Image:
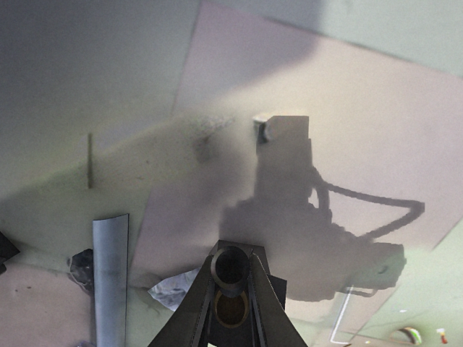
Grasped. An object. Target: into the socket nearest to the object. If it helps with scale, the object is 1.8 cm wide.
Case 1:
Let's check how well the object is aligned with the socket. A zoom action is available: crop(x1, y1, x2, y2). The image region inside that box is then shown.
crop(170, 227, 290, 347)
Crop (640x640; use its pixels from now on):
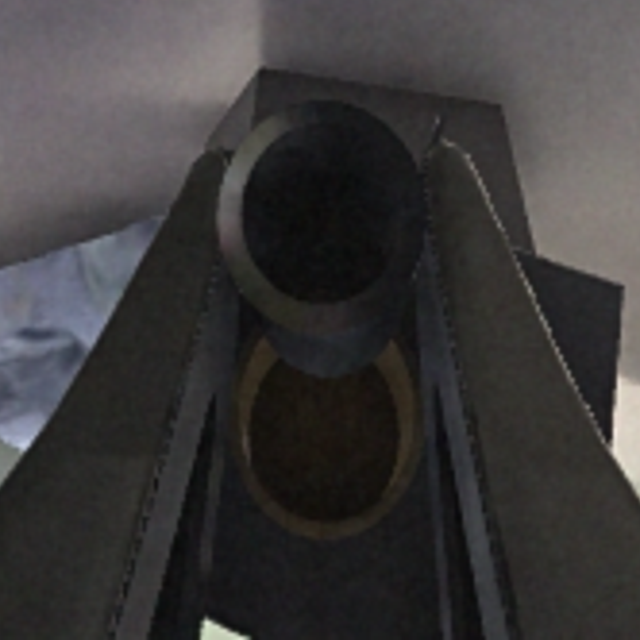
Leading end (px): x=329, y=281
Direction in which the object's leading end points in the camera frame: [0.02, 0.65, 0.76]
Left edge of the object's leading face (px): x=251, y=281
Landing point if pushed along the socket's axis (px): x=328, y=284
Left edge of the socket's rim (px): x=239, y=405
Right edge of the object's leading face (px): x=406, y=280
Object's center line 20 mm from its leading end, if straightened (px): x=332, y=232
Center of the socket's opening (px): x=326, y=405
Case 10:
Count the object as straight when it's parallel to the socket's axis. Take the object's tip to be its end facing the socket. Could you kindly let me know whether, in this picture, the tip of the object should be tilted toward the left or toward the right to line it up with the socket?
The tip should be tilted toward the left.
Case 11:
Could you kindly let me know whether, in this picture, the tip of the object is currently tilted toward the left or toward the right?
The tip is tilted toward the right.
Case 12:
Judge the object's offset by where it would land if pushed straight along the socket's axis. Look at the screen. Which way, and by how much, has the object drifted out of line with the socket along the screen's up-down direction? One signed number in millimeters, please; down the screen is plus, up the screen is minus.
-11 mm
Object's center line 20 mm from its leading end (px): x=325, y=245
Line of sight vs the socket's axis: 7°
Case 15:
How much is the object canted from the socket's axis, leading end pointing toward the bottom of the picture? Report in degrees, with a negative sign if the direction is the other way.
-3
